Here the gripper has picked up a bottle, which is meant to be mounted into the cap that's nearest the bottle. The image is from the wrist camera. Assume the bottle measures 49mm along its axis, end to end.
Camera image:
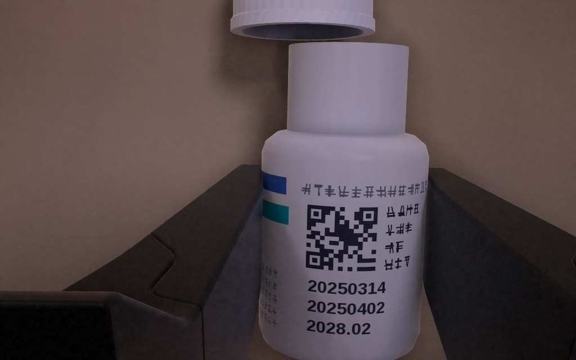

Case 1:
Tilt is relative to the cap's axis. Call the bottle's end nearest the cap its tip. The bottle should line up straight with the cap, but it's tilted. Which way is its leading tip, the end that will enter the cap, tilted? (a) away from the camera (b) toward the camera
b

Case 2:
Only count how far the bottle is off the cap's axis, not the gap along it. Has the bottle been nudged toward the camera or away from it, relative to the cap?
Toward it

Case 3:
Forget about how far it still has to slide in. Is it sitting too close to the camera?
Yes

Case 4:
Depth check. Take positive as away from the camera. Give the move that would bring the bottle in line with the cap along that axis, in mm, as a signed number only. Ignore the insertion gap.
+8.4

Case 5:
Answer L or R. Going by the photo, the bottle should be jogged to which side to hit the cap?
L

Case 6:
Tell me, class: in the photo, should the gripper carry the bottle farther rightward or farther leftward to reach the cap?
It should carry it farther leftward.

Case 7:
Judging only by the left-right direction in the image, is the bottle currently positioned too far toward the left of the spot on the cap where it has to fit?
No
